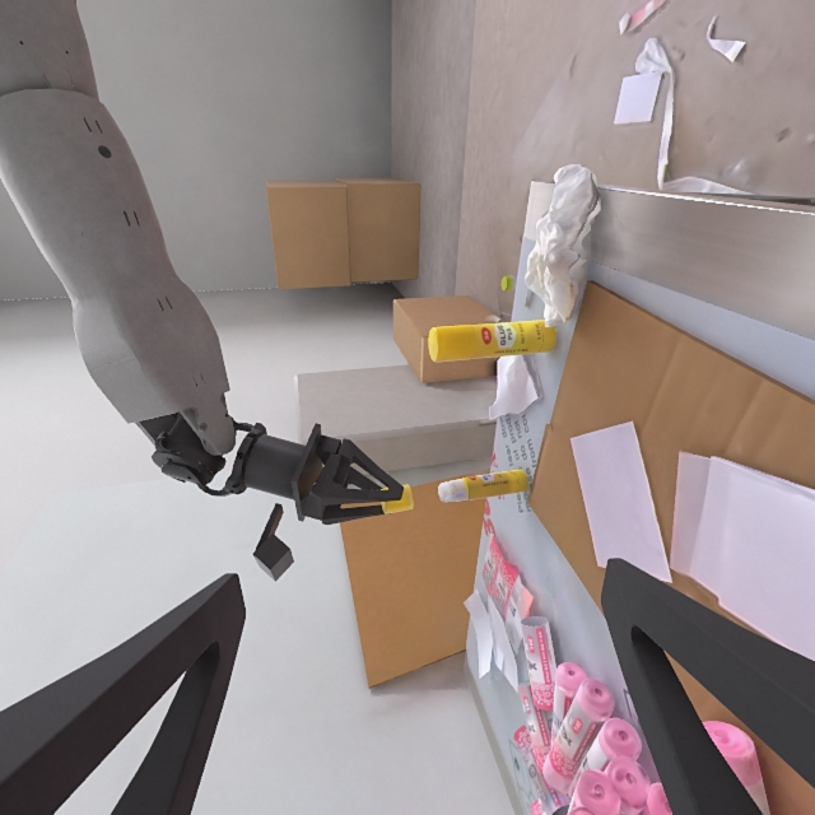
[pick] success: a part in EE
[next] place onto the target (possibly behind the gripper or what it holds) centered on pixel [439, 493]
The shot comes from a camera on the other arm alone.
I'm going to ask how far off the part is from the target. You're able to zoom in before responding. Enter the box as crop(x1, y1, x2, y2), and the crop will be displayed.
crop(360, 410, 490, 540)
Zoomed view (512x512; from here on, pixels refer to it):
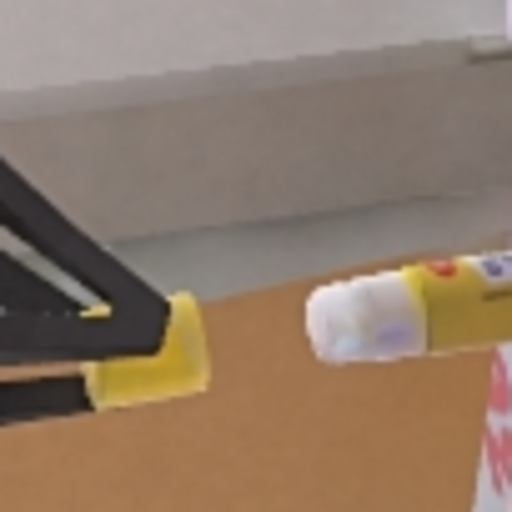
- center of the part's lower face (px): (195, 341)
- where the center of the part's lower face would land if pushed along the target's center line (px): (311, 323)
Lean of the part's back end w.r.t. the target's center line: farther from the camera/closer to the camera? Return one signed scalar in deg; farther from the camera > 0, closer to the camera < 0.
0
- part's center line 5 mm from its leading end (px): (176, 344)
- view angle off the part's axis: 78°
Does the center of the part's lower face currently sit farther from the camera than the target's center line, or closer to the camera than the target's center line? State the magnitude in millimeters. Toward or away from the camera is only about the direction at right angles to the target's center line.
Can't tell exactly from this view: probably between 3.0 mm closer and 18.0 mm farther. I'd look again from closer, or from another side.
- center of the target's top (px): (312, 327)
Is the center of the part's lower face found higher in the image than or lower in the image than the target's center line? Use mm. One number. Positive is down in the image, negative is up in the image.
-1.2
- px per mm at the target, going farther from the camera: 1.0
